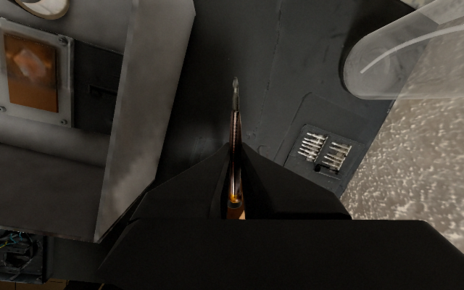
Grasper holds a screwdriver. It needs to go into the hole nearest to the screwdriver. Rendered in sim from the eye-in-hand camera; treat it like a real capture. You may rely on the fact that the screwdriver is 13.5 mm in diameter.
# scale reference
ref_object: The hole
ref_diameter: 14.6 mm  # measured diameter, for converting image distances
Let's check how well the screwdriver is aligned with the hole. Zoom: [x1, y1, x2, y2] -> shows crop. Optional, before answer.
[180, 120, 280, 220]
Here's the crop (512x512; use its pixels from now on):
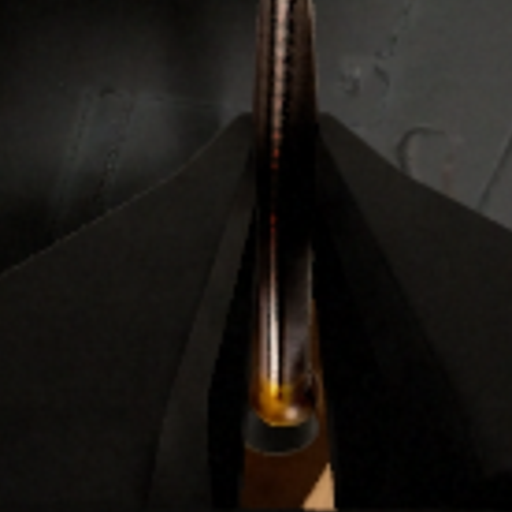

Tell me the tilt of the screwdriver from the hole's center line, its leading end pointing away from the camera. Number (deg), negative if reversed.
19

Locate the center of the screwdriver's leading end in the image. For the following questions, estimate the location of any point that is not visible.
(284,398)

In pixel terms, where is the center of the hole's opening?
(276,426)

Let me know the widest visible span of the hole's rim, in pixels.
76 px

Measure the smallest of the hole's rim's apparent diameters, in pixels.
50 px

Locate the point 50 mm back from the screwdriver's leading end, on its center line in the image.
(285,193)

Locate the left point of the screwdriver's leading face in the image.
(249,398)

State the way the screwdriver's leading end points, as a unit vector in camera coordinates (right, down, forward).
[0.01, 0.83, 0.55]

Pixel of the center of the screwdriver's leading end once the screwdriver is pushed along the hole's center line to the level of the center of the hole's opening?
(284,420)

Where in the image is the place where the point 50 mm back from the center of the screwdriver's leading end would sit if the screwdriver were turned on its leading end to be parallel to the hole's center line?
(281,146)

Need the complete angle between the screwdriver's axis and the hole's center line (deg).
19°
